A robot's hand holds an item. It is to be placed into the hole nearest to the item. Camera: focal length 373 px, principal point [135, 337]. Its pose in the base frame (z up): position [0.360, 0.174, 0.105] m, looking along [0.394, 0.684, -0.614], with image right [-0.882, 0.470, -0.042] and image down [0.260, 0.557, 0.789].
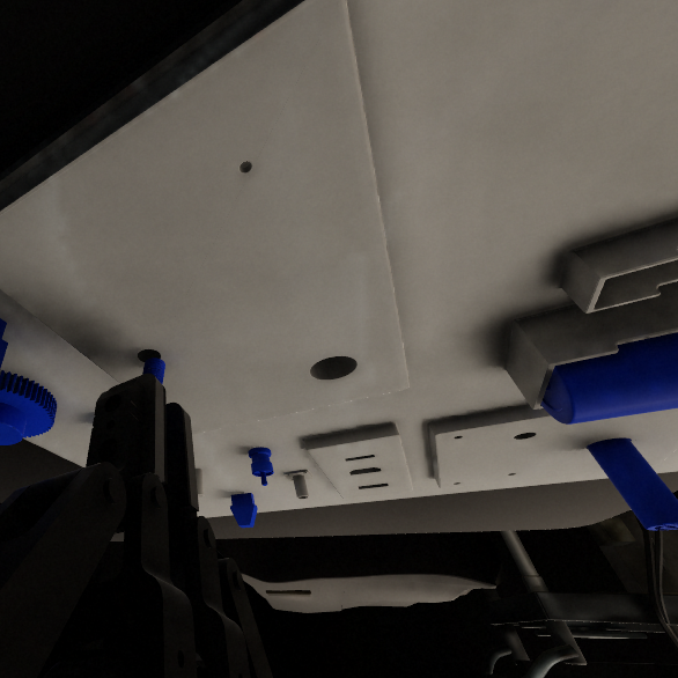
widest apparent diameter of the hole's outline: 23 px
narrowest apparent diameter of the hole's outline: 13 px
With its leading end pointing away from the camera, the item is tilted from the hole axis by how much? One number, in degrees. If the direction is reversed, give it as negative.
+5
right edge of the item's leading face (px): [165, 365]
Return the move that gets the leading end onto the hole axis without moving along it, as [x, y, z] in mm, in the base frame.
[1.0, -3.4, 0.0]
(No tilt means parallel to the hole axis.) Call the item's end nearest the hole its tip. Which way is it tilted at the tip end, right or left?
right
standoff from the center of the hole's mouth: 1.9 mm
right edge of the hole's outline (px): [160, 356]
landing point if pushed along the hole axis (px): [155, 360]
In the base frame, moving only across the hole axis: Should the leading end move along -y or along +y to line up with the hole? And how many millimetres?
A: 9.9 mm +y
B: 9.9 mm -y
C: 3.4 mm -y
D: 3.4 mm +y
C
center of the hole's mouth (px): [149, 356]
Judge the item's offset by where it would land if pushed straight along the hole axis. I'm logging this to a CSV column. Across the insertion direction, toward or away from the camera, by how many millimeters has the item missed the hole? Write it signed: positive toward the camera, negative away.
-2.6
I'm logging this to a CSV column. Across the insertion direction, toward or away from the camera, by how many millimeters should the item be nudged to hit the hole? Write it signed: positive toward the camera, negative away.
2.6
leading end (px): [155, 364]
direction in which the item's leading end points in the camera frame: [0.18, -0.73, 0.66]
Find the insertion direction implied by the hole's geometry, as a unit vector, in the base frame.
[0.00, 0.00, -1.00]
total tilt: 9 deg
